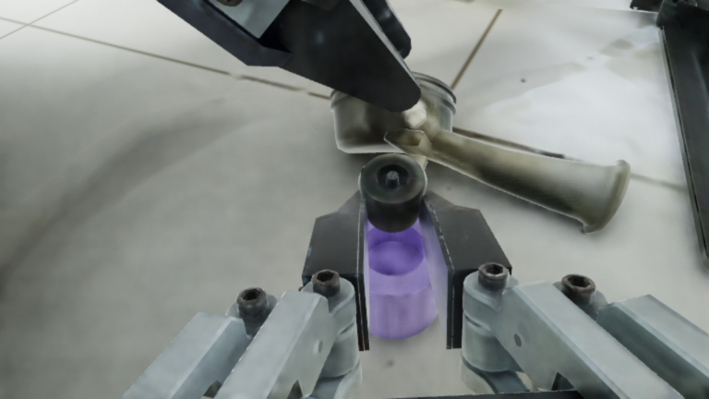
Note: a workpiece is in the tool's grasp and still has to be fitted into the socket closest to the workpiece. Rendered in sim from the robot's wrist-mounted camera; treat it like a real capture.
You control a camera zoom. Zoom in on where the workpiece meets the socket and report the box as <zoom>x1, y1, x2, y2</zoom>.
<zoom>290, 110, 500, 320</zoom>
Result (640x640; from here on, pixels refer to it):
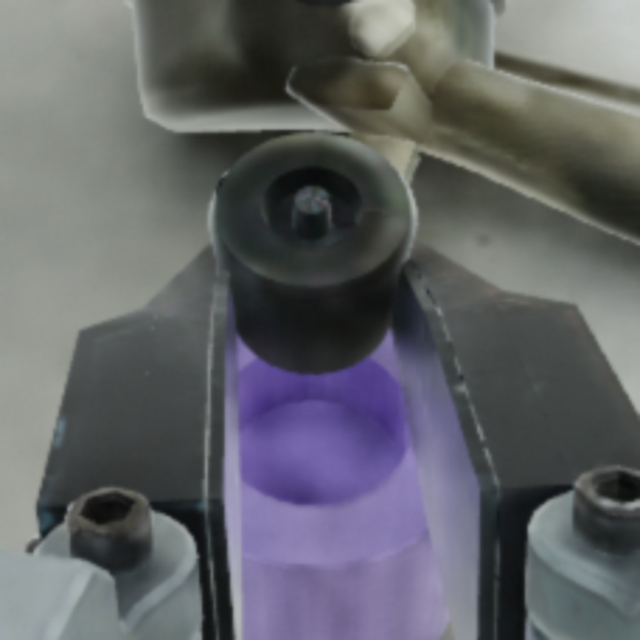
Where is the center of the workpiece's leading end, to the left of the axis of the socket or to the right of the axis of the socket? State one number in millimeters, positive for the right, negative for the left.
0.2
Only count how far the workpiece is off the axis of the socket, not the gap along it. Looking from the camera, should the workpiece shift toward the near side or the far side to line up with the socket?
Near side
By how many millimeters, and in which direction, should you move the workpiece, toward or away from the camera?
2.6 mm toward the camera
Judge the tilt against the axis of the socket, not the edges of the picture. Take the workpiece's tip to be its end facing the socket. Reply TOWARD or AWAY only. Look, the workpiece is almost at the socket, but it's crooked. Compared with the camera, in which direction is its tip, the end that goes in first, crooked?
AWAY
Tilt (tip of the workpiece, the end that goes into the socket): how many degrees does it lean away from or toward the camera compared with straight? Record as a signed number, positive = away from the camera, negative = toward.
7°
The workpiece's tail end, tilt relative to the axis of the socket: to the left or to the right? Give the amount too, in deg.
1° right
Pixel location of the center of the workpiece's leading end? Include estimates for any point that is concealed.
[311, 311]
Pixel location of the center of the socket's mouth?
[312, 420]
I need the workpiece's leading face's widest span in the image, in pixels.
162
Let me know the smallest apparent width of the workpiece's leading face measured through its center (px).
135
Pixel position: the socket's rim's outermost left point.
[215, 421]
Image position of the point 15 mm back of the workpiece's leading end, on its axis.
[311, 229]
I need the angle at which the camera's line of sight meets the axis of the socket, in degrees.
35
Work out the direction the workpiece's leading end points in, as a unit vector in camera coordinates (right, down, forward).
[0.07, 0.57, 0.82]
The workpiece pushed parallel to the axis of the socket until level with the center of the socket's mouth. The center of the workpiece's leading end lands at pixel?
[313, 402]
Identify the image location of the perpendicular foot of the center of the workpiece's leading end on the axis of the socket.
[310, 329]
